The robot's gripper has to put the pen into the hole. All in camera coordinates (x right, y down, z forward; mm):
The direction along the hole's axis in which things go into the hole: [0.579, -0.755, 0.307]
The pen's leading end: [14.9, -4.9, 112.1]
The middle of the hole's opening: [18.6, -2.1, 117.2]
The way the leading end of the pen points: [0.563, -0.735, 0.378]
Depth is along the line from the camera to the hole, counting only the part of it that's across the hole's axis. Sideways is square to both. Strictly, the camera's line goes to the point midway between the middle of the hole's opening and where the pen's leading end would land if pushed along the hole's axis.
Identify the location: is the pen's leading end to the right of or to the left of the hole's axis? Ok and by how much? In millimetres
4.0 mm left
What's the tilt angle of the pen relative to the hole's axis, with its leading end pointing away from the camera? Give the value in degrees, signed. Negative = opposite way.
4
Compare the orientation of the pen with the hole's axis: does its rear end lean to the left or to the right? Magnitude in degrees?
0°
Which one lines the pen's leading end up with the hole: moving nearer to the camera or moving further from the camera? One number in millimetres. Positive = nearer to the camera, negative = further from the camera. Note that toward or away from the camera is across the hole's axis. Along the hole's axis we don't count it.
-5.3
